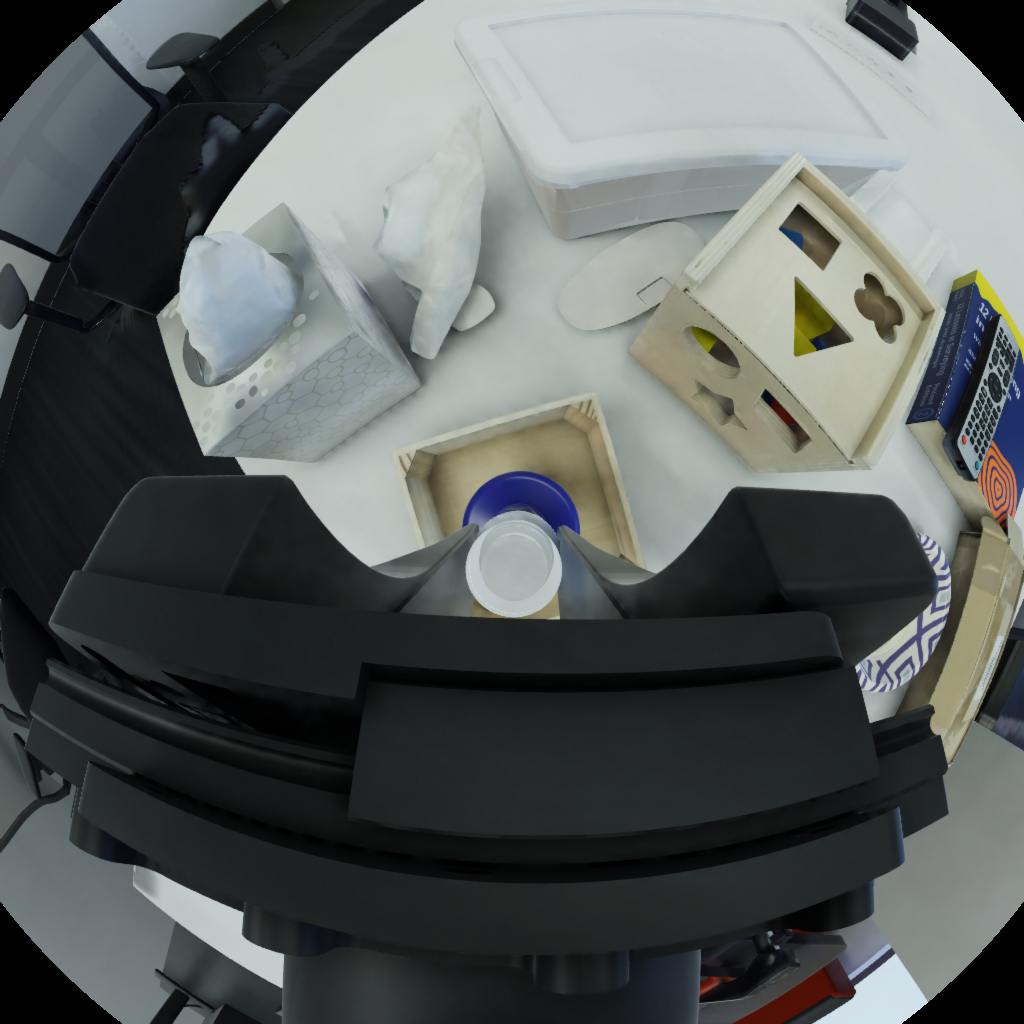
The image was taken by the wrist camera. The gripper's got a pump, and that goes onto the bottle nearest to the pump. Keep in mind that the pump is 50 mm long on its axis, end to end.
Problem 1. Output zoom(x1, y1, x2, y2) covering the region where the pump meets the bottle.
zoom(450, 480, 590, 620)
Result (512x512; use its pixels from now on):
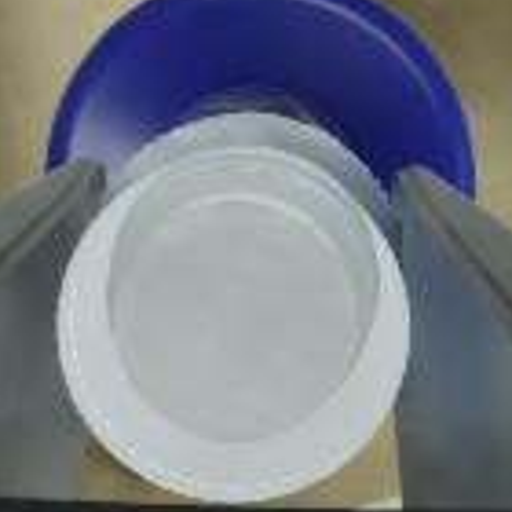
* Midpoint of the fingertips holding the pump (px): (238, 198)
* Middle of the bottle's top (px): (251, 207)
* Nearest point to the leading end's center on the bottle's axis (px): (242, 233)
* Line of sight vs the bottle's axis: 7 degrees
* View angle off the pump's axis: 5 degrees

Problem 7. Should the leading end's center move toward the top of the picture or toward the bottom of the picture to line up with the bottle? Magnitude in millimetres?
Up, 2.9 mm

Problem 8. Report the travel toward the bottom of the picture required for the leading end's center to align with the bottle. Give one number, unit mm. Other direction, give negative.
-2.9

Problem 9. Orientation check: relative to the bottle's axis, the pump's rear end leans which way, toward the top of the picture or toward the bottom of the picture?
Up

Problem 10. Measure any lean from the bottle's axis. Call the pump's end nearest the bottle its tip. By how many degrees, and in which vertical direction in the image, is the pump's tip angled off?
4° down

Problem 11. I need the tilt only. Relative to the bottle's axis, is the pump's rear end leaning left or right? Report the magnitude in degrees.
Right, 1 degree

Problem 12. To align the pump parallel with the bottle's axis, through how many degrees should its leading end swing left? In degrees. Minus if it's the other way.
-1
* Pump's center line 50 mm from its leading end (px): (232, 332)

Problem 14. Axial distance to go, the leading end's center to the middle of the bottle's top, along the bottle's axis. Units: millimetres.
Hard to tell from nearly end-on: about 11 to 29 mm. A side view would settle it.
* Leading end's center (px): (247, 264)
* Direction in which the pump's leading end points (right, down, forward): [0.03, 0.01, 1.00]
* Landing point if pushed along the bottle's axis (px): (256, 235)
